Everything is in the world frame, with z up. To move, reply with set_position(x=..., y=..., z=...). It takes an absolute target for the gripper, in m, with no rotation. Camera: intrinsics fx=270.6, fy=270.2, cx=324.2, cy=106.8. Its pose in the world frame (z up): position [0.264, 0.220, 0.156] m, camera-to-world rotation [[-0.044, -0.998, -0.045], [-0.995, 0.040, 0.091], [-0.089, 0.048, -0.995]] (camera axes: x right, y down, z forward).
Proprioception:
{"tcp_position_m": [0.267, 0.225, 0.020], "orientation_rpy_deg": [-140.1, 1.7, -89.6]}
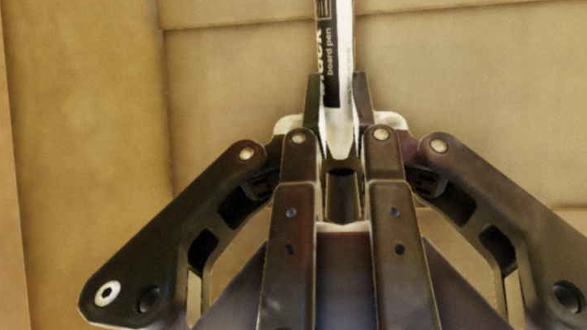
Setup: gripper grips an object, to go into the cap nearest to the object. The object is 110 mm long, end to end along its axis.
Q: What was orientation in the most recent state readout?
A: [-140.1, 1.7, -89.6]
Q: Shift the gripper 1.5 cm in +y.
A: set_position(x=0.267, y=0.240, z=0.020)
